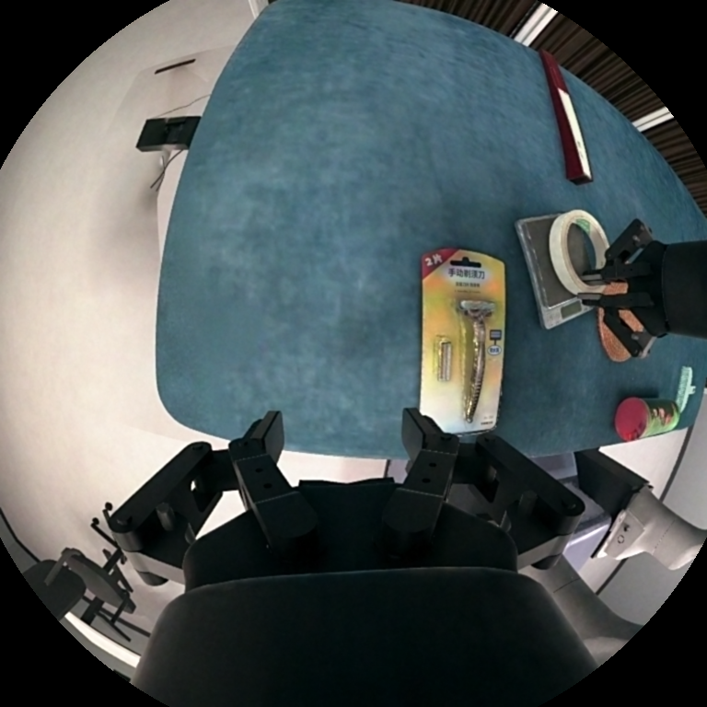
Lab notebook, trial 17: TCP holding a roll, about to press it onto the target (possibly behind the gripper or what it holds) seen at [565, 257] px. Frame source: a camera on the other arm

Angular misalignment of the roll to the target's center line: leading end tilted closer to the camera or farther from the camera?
farther
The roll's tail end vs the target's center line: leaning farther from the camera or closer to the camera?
closer
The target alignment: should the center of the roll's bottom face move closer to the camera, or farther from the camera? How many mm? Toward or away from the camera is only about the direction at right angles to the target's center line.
closer, 18.9 mm
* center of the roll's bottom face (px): (577, 253)
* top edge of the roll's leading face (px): (566, 213)
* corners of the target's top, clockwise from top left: (523, 221), (576, 213), (596, 289), (548, 309)
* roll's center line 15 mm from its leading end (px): (585, 252)
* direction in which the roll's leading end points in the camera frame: [-0.02, -0.17, 0.99]
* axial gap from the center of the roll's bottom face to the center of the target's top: 5.2 mm
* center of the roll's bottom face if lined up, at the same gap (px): (568, 257)
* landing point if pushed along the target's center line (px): (574, 254)
